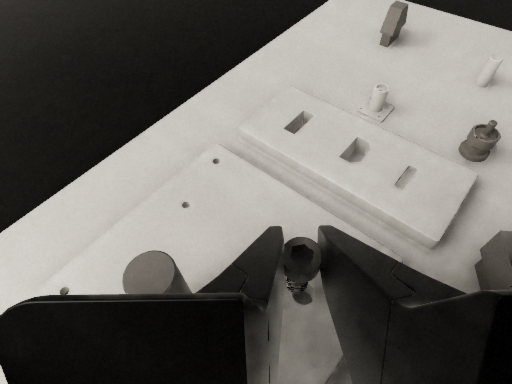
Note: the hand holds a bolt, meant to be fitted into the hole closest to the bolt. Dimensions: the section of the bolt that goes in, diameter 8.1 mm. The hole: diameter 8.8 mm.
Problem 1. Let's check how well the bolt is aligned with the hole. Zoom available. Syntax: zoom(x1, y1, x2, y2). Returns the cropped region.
zoom(230, 230, 330, 330)
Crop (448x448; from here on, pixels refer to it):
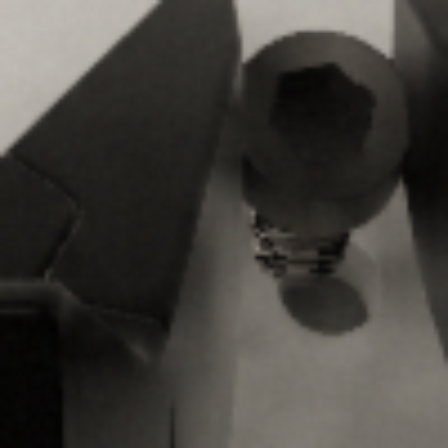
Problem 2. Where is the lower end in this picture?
(296, 239)
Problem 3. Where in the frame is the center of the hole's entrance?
(329, 283)
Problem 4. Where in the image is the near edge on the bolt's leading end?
(288, 287)
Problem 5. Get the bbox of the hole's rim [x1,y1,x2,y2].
[279, 235, 380, 333]
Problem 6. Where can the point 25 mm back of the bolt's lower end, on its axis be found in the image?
(318, 129)
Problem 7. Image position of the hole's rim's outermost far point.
(337, 235)
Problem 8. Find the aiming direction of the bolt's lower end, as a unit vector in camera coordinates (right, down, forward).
[0.04, 0.54, 0.84]
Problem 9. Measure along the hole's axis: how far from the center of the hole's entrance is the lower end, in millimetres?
9.1 mm
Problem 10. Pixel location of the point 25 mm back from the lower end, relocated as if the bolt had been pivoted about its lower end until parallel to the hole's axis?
(315, 109)
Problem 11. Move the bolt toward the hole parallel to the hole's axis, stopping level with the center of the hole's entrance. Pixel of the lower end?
(291, 276)
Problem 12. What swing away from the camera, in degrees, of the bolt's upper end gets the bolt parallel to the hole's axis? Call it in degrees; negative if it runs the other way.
+3
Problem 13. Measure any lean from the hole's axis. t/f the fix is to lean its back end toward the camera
false
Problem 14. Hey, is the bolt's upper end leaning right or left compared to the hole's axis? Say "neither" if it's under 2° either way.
neither
